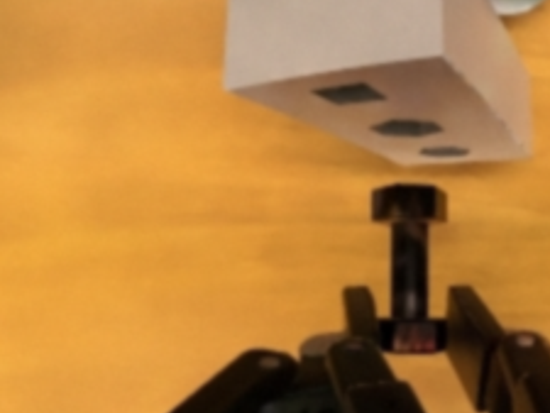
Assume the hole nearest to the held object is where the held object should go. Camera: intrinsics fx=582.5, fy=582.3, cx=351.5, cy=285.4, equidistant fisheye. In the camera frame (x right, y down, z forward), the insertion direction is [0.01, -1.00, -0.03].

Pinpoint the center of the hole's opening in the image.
(406, 128)

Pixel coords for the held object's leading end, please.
(409, 188)

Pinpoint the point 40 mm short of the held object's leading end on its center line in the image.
(409, 323)

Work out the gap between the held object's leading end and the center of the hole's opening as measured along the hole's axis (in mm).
18.2 mm

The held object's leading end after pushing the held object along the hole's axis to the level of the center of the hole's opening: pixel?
(409, 128)

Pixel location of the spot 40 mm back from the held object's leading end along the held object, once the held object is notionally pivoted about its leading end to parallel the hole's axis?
(409, 323)

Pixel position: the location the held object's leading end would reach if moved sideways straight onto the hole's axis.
(407, 188)
